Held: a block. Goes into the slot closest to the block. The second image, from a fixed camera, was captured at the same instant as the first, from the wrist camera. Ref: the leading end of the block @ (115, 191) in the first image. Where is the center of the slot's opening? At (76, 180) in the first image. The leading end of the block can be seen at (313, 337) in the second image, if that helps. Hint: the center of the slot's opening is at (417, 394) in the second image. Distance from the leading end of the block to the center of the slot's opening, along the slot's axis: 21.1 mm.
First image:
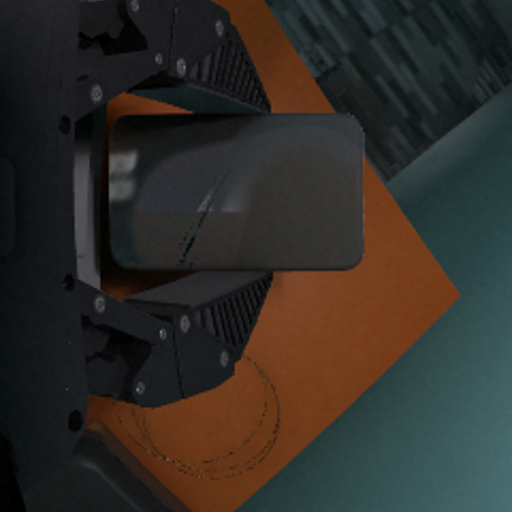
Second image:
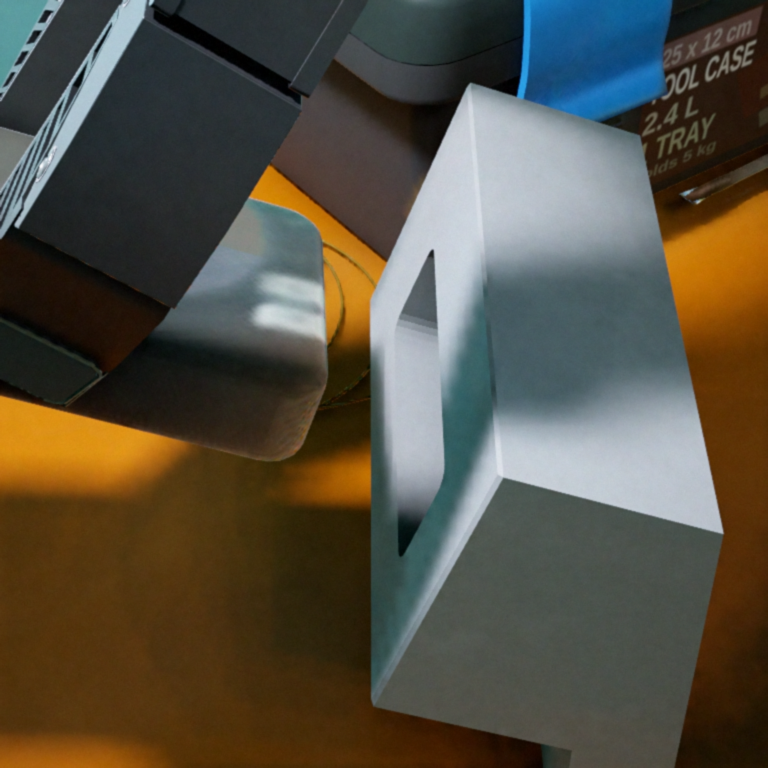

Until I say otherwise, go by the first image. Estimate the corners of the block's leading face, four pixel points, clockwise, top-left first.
(108, 122), (124, 127), (125, 255), (109, 261)
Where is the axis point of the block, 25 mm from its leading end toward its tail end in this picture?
(169, 192)
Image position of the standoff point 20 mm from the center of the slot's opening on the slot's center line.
(116, 180)
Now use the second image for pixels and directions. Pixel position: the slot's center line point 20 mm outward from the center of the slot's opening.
(314, 367)
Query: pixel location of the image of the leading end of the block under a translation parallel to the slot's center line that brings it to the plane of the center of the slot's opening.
(421, 366)
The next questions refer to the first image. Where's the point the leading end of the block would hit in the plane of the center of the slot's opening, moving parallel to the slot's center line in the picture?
(73, 191)
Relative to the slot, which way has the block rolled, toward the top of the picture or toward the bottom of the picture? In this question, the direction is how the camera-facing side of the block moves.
Down
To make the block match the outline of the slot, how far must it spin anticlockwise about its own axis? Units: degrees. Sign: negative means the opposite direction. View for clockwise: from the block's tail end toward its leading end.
-7
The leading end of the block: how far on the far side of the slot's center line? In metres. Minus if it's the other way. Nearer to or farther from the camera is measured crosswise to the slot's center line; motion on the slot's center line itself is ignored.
-0.003
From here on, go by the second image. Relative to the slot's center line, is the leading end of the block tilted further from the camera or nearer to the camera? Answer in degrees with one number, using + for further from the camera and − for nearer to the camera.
0
